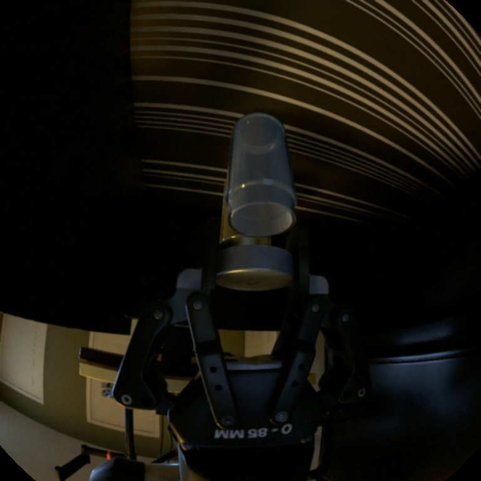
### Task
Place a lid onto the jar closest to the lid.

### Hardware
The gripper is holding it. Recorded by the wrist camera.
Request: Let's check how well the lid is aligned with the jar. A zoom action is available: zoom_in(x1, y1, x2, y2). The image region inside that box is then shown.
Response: zoom_in(160, 110, 350, 300)
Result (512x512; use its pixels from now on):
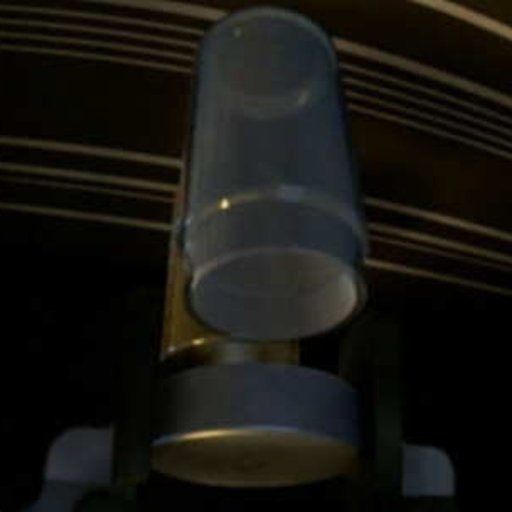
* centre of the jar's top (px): [273, 257]
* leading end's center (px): [252, 404]
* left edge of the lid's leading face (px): [148, 404]
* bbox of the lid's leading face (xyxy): [146, 361, 358, 435]
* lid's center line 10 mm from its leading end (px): [252, 450]
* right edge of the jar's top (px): [367, 257]
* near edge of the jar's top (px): [273, 194]
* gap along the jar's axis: 30.9 mm
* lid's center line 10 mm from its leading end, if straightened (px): [252, 450]
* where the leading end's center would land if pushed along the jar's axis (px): [253, 280]

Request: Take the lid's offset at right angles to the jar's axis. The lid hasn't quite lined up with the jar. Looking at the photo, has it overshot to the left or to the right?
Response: It has overshot to the left.

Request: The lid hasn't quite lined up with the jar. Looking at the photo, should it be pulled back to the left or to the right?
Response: It should be pulled back to the right.

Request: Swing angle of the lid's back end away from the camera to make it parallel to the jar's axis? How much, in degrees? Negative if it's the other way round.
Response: -1.3

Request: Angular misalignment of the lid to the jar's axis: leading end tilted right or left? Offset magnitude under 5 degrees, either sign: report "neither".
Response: neither

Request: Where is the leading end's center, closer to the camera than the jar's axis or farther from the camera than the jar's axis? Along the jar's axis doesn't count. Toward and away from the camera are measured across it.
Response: farther
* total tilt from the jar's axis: 1.3 degrees
